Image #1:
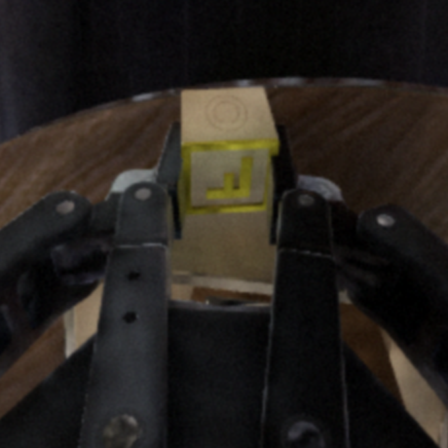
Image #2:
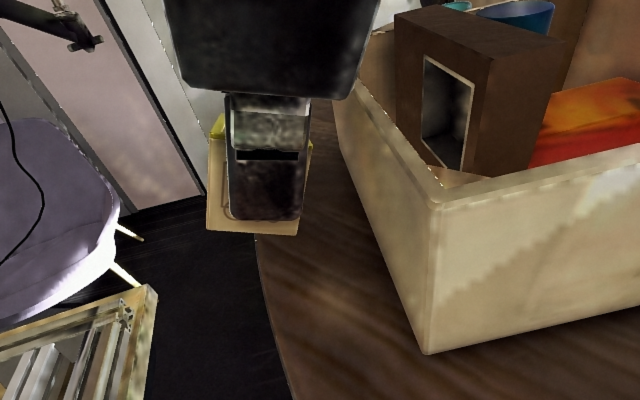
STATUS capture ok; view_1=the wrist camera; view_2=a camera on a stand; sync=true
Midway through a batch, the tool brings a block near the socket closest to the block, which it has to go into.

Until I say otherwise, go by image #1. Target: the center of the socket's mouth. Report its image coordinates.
(244,329)
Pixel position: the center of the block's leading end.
(223,180)
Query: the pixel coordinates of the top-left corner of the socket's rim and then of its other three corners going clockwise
(208,297), (287,306), (289,370), (191,357)
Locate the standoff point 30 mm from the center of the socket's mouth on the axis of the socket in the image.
(247,254)
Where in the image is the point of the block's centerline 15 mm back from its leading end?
(223,147)
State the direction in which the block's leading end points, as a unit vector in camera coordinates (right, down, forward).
[0.00, 0.82, 0.57]
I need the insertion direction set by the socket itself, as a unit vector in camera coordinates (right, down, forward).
[-0.03, 0.98, 0.20]
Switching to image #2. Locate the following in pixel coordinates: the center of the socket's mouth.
(441,118)
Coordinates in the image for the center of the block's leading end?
(299,177)
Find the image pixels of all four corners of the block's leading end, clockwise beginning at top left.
(301,123), (313,146), (296,237), (289,198)
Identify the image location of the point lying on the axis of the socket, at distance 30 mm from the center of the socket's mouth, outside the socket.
(362,137)
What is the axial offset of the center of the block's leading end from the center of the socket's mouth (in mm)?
56
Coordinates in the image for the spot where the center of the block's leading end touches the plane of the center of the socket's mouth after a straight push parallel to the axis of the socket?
(453,139)
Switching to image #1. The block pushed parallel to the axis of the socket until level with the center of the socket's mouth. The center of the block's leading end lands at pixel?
(218,320)
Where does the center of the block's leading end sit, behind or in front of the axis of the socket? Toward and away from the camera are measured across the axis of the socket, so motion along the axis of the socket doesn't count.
behind
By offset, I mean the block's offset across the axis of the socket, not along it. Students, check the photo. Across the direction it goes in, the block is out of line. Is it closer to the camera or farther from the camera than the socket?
Farther
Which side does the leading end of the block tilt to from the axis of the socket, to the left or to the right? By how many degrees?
0°
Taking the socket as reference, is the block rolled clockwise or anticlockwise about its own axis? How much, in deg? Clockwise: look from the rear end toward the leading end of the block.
12° anticlockwise
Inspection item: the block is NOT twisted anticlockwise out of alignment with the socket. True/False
False
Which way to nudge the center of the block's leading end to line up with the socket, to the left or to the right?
right
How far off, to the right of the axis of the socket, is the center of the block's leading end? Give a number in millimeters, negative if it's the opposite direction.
-10
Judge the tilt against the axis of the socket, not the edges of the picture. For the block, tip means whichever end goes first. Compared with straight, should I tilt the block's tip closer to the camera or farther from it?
Closer to the camera.
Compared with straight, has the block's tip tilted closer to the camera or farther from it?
Farther from the camera.
